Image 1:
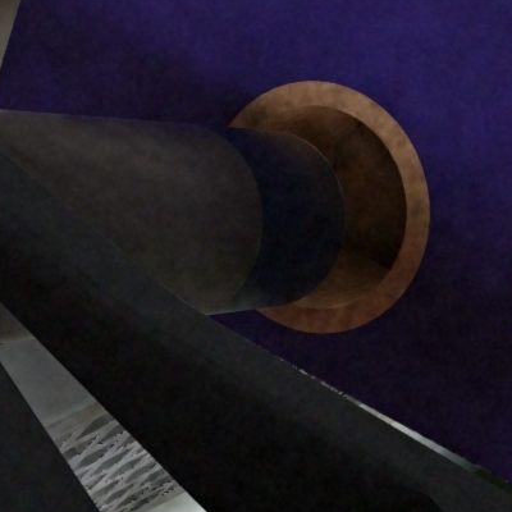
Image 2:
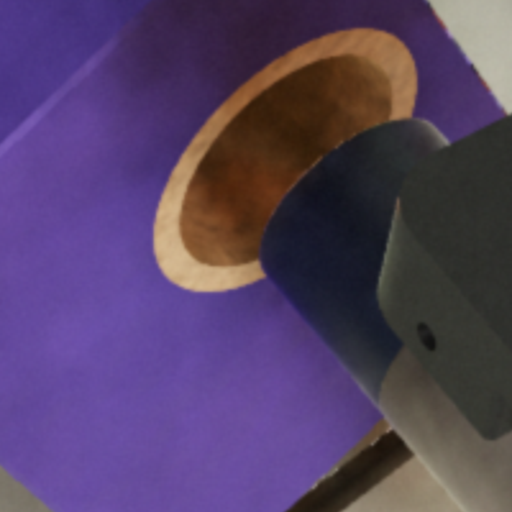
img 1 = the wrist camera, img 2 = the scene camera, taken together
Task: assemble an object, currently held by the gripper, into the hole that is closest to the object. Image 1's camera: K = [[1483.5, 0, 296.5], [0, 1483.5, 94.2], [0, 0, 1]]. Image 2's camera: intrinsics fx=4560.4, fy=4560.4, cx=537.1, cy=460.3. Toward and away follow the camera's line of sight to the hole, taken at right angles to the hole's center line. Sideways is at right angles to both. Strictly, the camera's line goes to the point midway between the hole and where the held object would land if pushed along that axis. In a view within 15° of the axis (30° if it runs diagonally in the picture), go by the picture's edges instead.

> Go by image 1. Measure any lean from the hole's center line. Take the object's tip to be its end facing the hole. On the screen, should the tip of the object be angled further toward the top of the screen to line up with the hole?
Yes
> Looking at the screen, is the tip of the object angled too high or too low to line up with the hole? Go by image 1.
Too low
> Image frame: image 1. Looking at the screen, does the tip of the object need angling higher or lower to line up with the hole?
Higher
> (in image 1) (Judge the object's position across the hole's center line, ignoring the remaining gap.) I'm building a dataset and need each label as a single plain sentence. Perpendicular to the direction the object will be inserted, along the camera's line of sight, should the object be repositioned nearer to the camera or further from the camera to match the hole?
It should be repositioned nearer to the camera.
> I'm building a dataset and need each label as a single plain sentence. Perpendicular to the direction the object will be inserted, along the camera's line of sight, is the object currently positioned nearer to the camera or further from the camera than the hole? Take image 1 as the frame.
It is positioned further from the camera.
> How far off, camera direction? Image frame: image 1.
3.1 mm too far from the camera.
